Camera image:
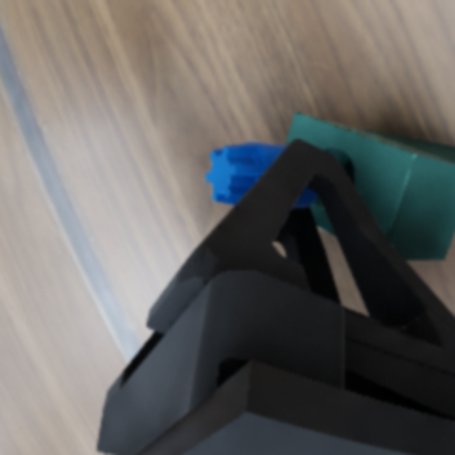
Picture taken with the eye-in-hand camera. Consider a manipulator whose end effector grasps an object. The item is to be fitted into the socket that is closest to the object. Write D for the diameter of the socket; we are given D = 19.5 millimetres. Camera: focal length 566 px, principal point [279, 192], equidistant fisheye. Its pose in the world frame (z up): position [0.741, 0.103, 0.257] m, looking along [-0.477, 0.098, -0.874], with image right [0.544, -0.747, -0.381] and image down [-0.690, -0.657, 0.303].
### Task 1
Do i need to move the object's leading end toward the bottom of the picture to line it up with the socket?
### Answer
no
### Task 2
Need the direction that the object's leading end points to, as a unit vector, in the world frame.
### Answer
[0.12, -0.54, -0.83]
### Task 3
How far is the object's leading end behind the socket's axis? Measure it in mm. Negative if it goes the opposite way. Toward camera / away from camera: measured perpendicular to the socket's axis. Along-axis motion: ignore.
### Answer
0
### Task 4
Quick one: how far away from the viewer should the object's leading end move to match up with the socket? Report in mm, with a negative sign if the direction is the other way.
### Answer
0
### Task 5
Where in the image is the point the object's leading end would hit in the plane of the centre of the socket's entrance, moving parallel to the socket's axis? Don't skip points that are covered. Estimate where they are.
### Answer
[330, 181]
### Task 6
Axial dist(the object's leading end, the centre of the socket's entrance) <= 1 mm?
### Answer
no
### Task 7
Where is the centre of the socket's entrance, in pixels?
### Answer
[330, 178]
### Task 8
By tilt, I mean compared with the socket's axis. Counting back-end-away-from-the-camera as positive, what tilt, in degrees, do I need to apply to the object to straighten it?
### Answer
-5 degrees
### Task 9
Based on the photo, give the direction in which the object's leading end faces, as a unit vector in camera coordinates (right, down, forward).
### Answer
[0.79, 0.02, 0.61]
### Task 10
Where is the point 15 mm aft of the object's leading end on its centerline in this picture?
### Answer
[261, 175]
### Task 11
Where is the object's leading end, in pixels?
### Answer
[303, 177]
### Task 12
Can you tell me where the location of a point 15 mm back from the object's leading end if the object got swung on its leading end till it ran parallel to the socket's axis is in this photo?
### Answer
[265, 171]
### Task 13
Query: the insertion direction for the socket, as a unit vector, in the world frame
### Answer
[0.00, -0.53, -0.85]
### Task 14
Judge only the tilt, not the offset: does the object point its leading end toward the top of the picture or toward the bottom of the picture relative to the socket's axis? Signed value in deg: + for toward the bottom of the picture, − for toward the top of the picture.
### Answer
-5
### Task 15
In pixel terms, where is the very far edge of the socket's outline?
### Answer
[307, 175]
